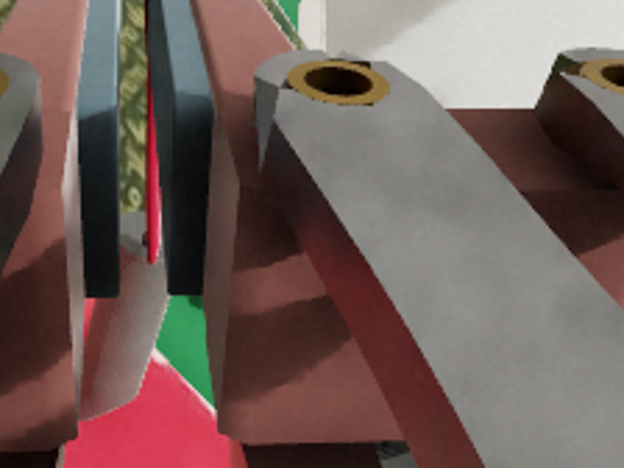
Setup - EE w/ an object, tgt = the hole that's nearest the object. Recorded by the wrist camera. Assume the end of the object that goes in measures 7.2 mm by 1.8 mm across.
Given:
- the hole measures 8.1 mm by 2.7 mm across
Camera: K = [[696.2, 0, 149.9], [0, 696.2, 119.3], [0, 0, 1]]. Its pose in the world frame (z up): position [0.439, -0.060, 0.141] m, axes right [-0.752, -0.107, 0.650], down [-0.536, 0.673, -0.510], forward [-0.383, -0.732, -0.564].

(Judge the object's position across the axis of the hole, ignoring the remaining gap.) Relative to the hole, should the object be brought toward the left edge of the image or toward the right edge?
It should be brought toward the left edge.
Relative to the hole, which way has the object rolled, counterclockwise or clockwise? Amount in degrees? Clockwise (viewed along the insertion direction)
Can't tell exactly from this view: somewhere between 25° clockwise and 3° counterclockwise. A closer look or another angle would help.
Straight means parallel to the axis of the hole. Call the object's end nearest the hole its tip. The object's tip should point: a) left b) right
a
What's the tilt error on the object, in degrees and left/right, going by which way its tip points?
13° right
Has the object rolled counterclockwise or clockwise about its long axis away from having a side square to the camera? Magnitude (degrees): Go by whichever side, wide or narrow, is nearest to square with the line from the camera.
Hard to tell from this view: somewhere between 15° clockwise and 13° counterclockwise. A closer look or another angle would help.
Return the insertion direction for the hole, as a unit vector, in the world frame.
[-0.47, 0.24, -0.85]
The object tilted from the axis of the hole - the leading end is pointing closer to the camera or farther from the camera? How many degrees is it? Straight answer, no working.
closer, 4°
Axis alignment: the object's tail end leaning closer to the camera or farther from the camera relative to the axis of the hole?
farther
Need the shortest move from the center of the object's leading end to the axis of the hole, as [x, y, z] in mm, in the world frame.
[-0.3, -7.8, -2.0]
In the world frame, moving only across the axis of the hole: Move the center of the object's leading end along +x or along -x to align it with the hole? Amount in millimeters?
-x, 0.3 mm
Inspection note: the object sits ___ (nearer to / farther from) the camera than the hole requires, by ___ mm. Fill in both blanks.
Nearer to, 7.9 mm
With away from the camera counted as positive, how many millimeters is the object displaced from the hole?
-7.9 mm
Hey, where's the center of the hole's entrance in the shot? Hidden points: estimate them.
(150, 234)
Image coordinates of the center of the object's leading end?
(153, 255)
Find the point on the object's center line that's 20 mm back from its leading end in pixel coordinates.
(154, 157)
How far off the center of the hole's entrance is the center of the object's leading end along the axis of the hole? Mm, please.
1.7 mm
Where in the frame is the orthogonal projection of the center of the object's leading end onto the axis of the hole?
(152, 227)
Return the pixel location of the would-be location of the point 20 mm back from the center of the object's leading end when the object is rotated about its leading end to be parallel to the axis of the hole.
(180, 166)
